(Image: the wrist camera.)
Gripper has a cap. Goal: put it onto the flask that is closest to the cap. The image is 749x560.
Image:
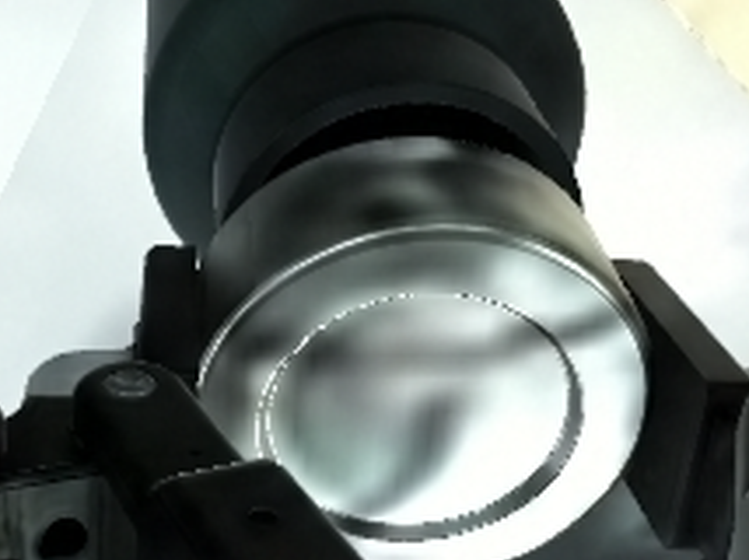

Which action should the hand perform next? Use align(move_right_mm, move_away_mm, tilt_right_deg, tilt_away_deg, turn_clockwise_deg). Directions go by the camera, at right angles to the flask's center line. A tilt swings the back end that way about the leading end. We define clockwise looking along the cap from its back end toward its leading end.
align(3.5, -8.9, 1, -1, 0)
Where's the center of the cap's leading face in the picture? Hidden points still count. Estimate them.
(393, 321)
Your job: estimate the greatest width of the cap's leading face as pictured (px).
424 px
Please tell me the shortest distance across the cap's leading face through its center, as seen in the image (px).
337 px
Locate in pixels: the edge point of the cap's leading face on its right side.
(605, 264)
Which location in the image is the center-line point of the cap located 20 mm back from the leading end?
(416, 416)
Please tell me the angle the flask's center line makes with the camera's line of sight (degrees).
32°
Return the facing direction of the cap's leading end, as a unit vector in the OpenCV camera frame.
[0.02, -0.55, 0.83]
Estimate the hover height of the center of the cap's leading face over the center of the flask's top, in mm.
2.6 mm
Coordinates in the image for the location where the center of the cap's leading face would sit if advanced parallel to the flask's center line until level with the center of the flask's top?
(390, 311)
